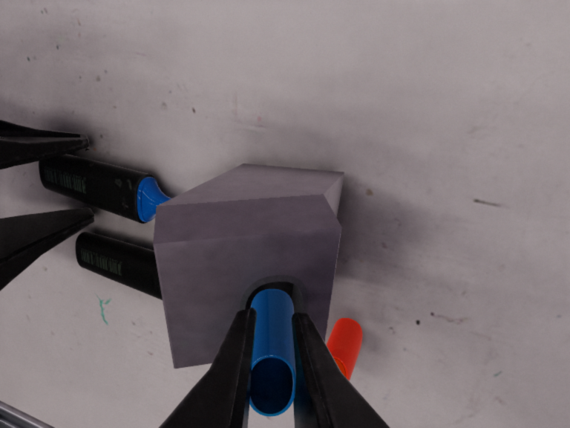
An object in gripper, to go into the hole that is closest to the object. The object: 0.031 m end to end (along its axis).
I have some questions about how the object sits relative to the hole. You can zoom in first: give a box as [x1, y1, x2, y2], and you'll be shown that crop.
[180, 230, 350, 400]
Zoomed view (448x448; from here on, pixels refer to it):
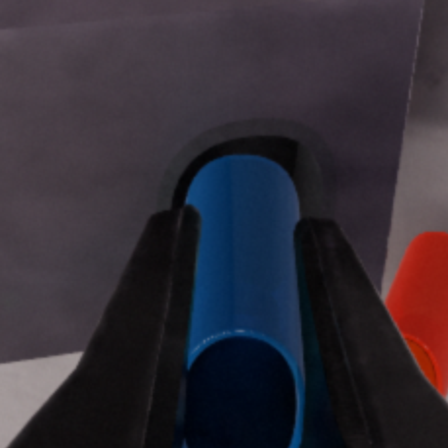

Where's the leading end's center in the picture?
(241, 233)

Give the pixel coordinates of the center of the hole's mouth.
(246, 222)

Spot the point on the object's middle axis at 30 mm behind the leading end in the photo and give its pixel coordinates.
(239, 410)

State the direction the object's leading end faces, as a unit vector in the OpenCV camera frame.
[-0.02, -0.44, 0.90]

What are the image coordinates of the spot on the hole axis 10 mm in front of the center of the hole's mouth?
(260, 277)

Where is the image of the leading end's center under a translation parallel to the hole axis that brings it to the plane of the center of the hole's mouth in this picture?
(236, 214)

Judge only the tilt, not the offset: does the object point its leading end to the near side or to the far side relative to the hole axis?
far side

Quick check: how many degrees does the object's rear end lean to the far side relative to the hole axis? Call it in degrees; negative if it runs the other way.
-9

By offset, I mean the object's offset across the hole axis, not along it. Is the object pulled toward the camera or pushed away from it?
pulled

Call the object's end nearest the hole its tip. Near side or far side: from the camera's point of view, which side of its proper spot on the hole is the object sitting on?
Near side

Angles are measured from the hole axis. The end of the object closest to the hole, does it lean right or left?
It leans right.

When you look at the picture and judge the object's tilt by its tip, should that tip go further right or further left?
The tip should go further left.

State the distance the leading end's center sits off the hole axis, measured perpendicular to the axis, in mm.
2 mm
